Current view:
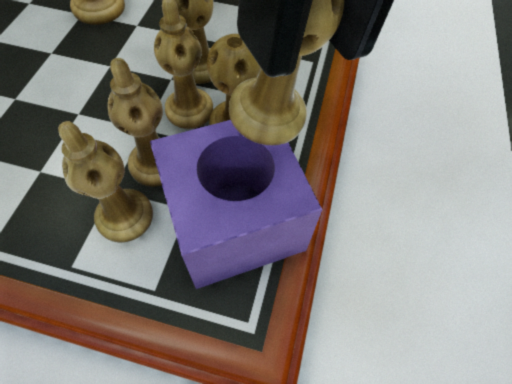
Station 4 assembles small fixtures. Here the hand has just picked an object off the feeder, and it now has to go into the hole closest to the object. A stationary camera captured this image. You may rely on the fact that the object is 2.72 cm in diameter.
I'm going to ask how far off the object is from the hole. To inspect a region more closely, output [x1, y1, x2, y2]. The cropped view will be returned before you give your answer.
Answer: [120, 50, 370, 300]
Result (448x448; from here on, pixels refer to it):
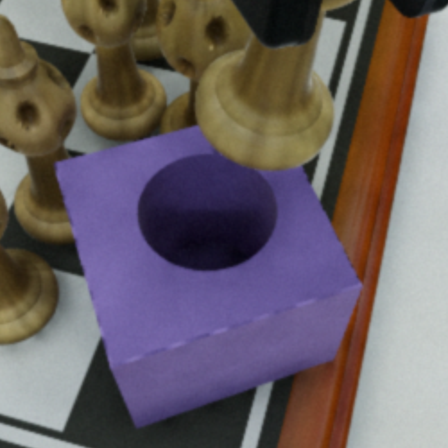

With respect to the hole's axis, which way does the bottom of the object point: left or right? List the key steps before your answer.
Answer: Bottom at [261, 118]
10 mm back along its center line: [272, 82]
If it were straight, that would be at [264, 81]
The difference has a component of 8.2 px right
At about 5.41 px/mm, that's 8.2 / 5.41 = 1.5 mm
Its back end leans asin(1.5 / 10) = 9° that way, so its bottom points left
Answer: Left

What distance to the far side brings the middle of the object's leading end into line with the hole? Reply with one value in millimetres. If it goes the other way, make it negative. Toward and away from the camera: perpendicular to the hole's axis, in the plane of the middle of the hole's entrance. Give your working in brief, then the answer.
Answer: Bottom at [261, 118], hole at [207, 209]
Gap along the axis ≈ 19.4 mm
Pushed straight in, it lands at [257, 176]
Its miss has a component of 33.5 px to the far side
Scale that way ≈ 3.74 px/mm
Offset = 33.5 / 3.74 = 9.0 mm
Answer: -9.0
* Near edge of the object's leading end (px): [262, 173]
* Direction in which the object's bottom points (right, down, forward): [-0.18, 0.48, 0.86]
